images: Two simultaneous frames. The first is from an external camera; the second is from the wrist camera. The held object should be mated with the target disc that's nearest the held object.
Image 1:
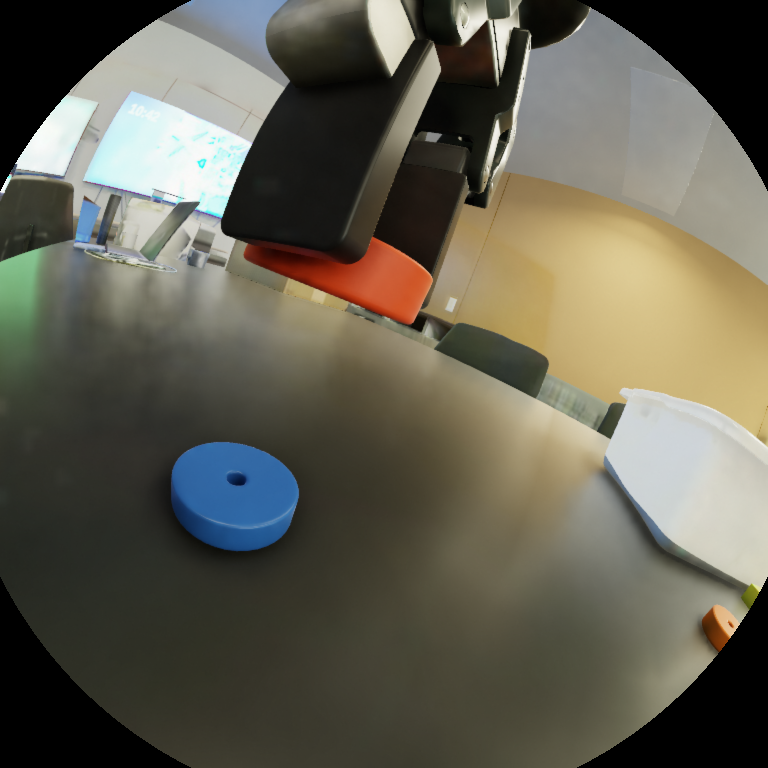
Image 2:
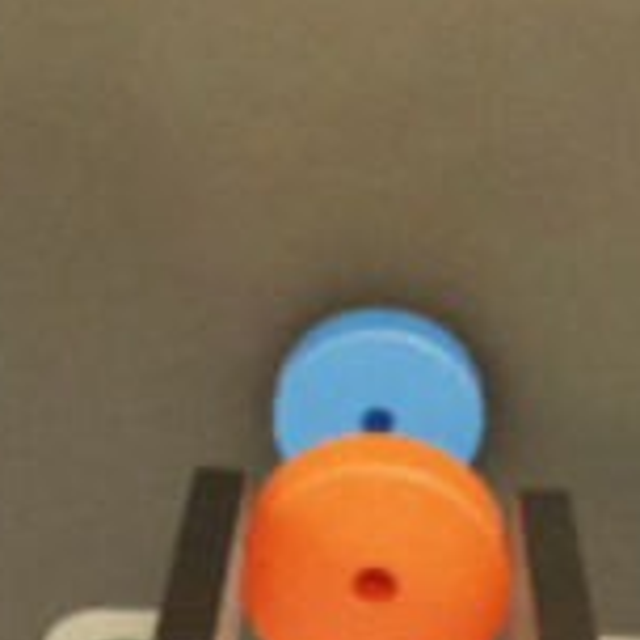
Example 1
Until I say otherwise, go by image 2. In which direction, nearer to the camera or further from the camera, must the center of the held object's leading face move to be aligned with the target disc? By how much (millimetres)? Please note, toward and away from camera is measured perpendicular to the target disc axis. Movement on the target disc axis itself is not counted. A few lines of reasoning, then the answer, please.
Image 2: leading end at [375, 546], target disc at [378, 425]
Image 1: leading end at [327, 291], target disc at [236, 477]
Let g be the gap along the axis, d the offset away from image 2's camera, and s the offset to the right in image 2
s ≈ 0.0 mm
In image 2 it looks 16.1 mm out along the axis: 0.48 g + 0.88 d = 16.1
In image 1 it looks 36.1 mm out along the axis: 0.78 g + 0.38 d - 0.5 s = 36.1
Solving: g = 50.9 mm, d = -9.5 mm
Answer: further, 9.5 mm
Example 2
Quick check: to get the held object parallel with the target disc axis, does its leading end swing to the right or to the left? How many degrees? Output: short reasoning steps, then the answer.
Leading end at [375, 546]
10 mm back along its center line: [375, 588]
If it were straight, that would be at [374, 590]
The difference has a component of 0.3 px to the right
At about 7.88 px/mm, that's 0.3 / 7.88 = 0.0 mm
Its rear end leans asin(0.0 / 10) = 0° that way
Answer: 0 degrees
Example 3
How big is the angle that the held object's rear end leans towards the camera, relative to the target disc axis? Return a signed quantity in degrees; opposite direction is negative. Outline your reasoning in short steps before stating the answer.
If it were straight, the held object would be seen about 34° from end-on
It's seen about 32° from end-on
Its rear end leans 34 - 32 = 2° nearer to the camera, so its leading end points further from the camera
Answer: 2
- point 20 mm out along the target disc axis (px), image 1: [249, 411]
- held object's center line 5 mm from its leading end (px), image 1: [337, 268]
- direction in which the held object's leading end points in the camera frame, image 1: [-0.39, 0.89, 0.23]
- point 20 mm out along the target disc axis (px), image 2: [376, 487]
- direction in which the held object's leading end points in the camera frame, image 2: [0.03, -0.44, 0.90]
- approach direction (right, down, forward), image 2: [0.03, -0.47, 0.88]
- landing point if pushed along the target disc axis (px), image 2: [378, 372]
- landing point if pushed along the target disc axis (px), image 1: [264, 497]
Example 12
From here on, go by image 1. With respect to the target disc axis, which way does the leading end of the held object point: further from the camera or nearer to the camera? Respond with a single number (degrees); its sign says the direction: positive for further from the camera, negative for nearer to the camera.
1
